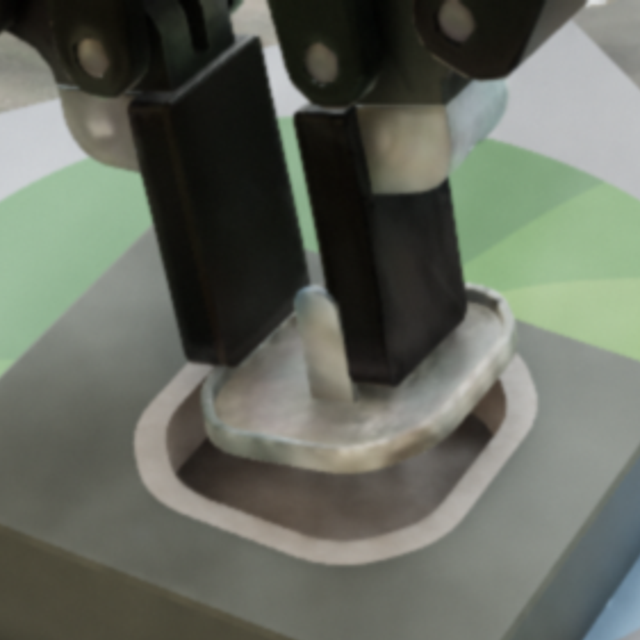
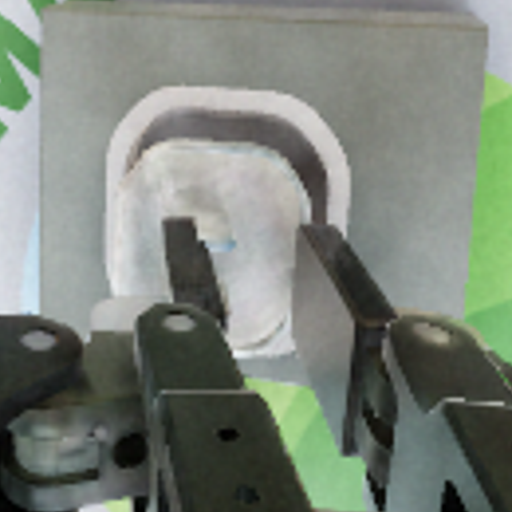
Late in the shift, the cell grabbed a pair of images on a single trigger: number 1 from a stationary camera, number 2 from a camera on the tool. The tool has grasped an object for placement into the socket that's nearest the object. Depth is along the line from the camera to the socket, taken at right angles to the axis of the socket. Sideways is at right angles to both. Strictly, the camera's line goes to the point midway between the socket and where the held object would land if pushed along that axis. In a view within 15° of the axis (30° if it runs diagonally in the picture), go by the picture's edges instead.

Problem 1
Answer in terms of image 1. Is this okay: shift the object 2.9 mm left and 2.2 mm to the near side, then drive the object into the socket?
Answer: No. Swing the object's rear end 11 deg right and 7 deg to the near side, pivoting on its leading end. Then make that move, and guide it straight in.
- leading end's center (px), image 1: [361, 380]
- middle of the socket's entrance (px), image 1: [337, 418]
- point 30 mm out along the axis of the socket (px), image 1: [343, 222]
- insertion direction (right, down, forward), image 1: [0.00, 0.76, 0.65]
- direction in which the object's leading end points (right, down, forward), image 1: [0.18, 0.83, 0.53]
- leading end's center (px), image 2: [207, 245]
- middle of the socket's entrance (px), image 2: [221, 221]
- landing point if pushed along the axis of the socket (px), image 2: [211, 237]
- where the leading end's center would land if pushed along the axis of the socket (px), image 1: [360, 408]
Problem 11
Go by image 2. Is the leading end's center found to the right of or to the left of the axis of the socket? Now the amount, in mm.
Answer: left, 0.4 mm
